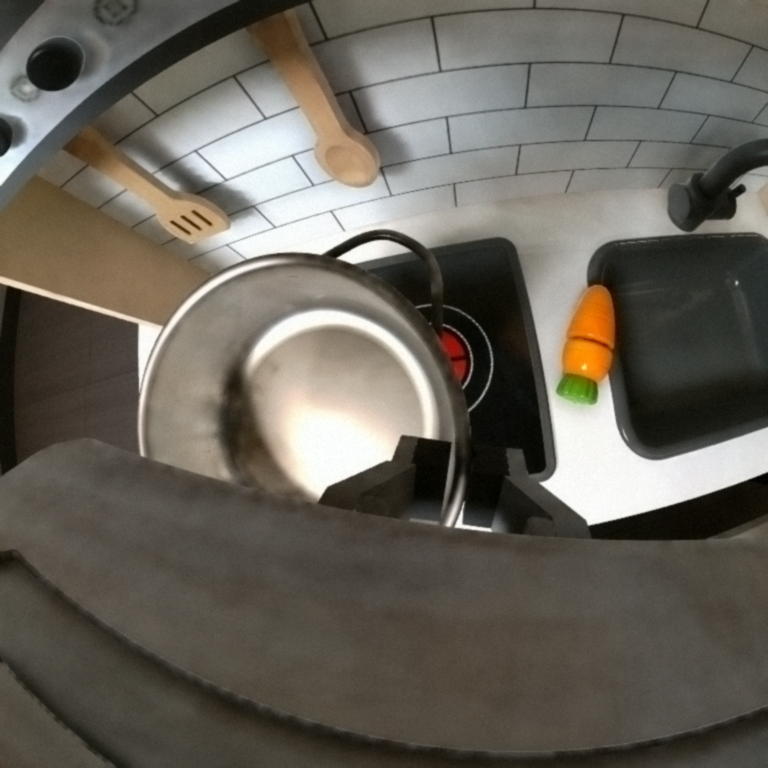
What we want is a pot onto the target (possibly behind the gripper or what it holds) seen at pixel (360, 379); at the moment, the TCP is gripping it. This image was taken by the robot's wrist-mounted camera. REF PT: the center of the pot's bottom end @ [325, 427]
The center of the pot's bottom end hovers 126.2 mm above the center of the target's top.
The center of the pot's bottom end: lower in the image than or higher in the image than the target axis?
lower
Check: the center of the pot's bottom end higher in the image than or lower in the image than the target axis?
lower
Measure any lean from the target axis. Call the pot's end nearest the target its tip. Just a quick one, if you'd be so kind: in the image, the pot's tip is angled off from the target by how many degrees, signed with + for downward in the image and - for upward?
-5°
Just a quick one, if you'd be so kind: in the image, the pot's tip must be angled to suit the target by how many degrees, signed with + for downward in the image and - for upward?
+5°
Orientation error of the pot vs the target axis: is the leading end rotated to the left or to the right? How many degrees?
left, 1°
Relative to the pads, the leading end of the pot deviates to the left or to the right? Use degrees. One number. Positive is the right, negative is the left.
0
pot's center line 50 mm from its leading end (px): [271, 445]
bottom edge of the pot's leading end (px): [330, 532]
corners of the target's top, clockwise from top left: [217, 308], [506, 244], [547, 471], [234, 501]
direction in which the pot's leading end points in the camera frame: [0.19, -0.01, 0.98]
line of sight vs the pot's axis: 21°
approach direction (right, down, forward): [0.22, 0.09, 0.97]
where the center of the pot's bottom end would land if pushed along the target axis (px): [386, 423]
